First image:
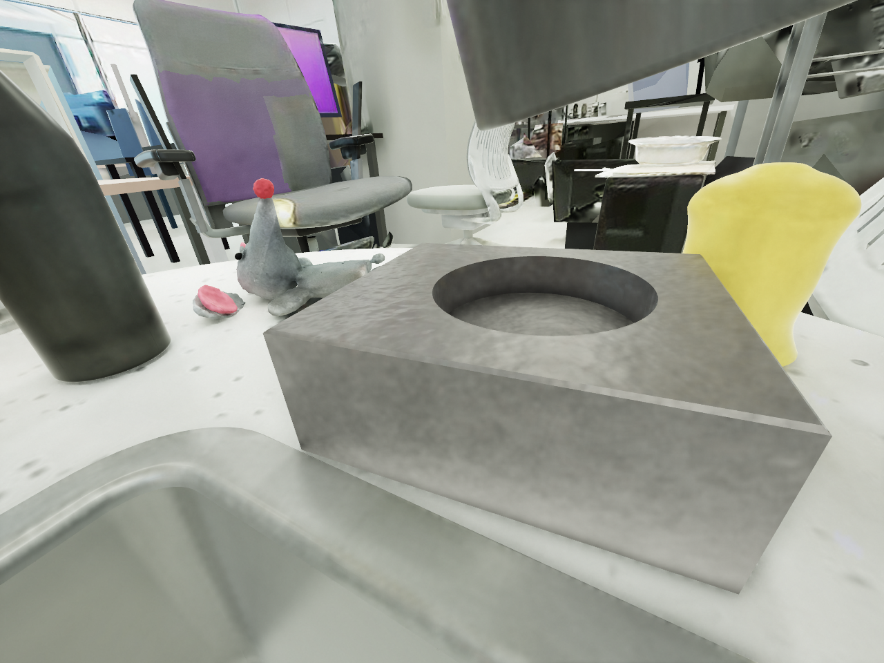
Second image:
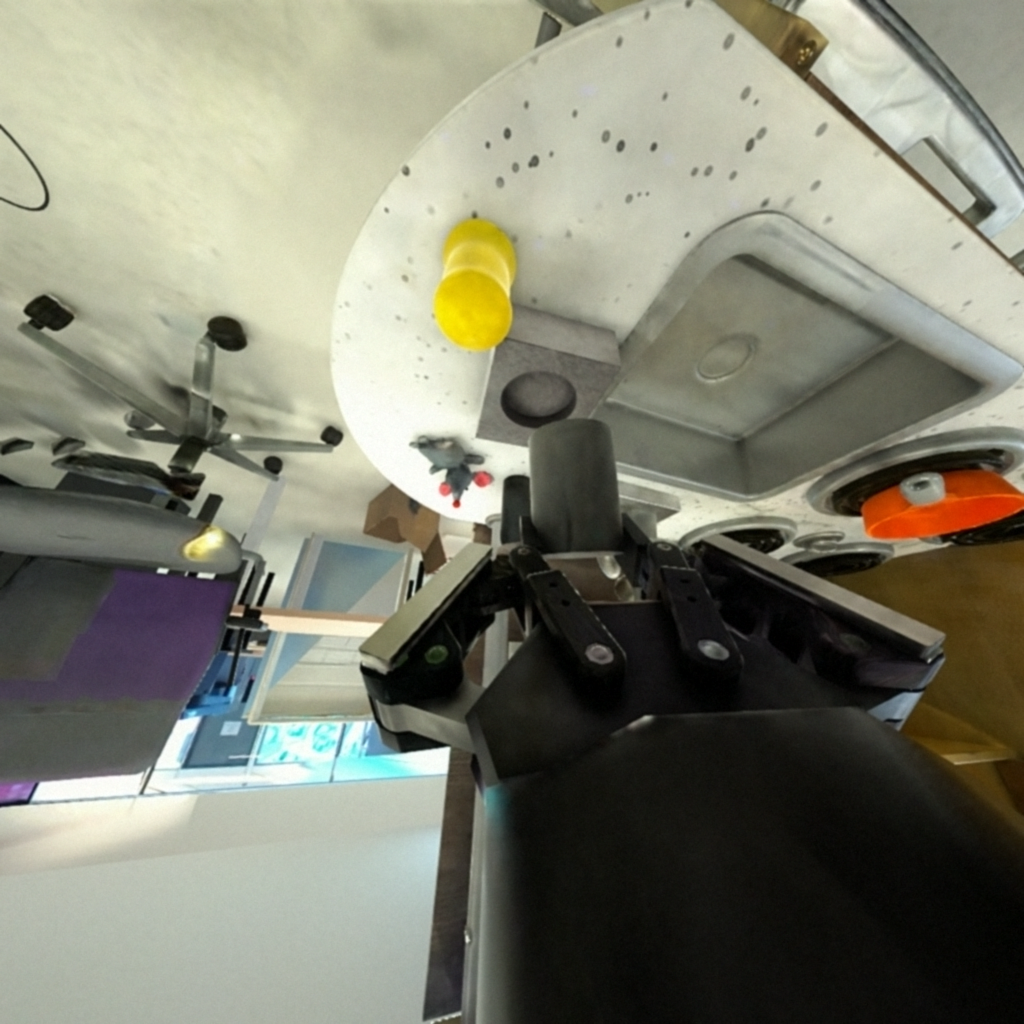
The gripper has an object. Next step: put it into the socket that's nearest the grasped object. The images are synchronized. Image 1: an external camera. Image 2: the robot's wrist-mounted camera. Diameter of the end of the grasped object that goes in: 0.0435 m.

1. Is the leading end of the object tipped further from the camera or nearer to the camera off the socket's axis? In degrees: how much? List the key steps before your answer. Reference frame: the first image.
If it were straight, the object would be seen about 96° from end-on
It's seen about 89° from end-on
Its back end leans 96 - 89 = 7° nearer to the camera, so its leading end points further from the camera
So: further, 7°

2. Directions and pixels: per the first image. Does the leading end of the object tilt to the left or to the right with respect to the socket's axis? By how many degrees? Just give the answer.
right, 13°

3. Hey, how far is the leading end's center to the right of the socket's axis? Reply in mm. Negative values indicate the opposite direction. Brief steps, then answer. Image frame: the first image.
Leading end at [642, 72], socket at [537, 285]
Gap along the axis ≈ 34.8 mm
Pushed straight in, it lands at [602, 317]
Its miss has a component of 67.5 px to the right
Scale that way ≈ 5.41 px/mm
Offset = 67.5 / 5.41 = 12.5 mm
So: 12.5

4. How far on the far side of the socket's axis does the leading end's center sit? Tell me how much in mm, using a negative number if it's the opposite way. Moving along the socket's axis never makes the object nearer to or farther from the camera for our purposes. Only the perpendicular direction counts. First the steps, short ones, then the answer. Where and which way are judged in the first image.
The first image: leading end at [642, 72], socket at [537, 285]
The second image: leading end at [569, 438], socket at [538, 402]
Let g be the gap along the axis, d the offset away from the first image's camera, and s the offset to the right in the first image
s ≈ 12.5 mm
In the first image it looks 27.6 mm out along the axis: 0.94 g + 0.35 d - 0.03 s = 27.6
In the second image it looks 16.4 mm across the axis (right is positive): -0.97 d + 0.25 s = 16.4
Solving: g = 34.9 mm, d = -13.7 mm
So: -13.7

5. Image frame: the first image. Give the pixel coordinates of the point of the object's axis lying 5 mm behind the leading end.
[639, 24]

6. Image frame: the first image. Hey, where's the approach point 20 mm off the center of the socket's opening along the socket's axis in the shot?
[543, 186]

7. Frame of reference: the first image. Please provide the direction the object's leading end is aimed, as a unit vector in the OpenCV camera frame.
[0.31, 0.83, 0.46]

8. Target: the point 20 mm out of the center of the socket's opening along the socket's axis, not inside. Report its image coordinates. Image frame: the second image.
[538, 428]

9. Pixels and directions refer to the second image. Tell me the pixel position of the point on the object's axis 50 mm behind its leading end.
[576, 531]

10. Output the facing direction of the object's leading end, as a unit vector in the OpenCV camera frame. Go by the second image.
[-0.03, -0.98, 0.21]

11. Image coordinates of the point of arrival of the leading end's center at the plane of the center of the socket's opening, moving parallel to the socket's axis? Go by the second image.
[566, 390]

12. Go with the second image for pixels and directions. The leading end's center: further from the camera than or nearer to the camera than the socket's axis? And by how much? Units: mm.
nearer, 7.7 mm

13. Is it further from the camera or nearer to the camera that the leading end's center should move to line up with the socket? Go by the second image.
further

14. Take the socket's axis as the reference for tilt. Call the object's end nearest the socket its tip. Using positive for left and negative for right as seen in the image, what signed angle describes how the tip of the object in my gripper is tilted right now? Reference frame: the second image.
2°
